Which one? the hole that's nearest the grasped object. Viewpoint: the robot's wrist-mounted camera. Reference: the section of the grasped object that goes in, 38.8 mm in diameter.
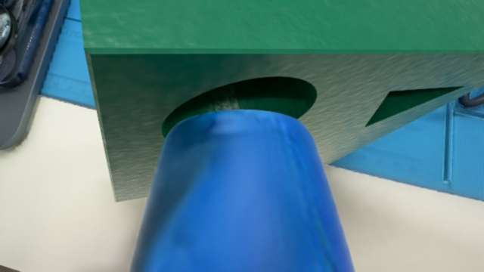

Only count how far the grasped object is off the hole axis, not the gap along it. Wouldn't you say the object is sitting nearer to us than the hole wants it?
Yes
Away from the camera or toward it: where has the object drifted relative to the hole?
Toward it
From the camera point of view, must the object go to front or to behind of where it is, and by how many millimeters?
To behind, 12.0 mm
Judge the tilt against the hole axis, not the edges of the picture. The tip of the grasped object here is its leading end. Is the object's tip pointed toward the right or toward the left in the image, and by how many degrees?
Toward the right, 12°
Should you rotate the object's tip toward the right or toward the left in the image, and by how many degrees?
Toward the left, 12°
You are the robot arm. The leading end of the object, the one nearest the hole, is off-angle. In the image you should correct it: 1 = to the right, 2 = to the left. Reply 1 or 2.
2
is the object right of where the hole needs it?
no
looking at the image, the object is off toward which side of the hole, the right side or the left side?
the left side
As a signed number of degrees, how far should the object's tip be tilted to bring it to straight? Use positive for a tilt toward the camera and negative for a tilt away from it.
+2°
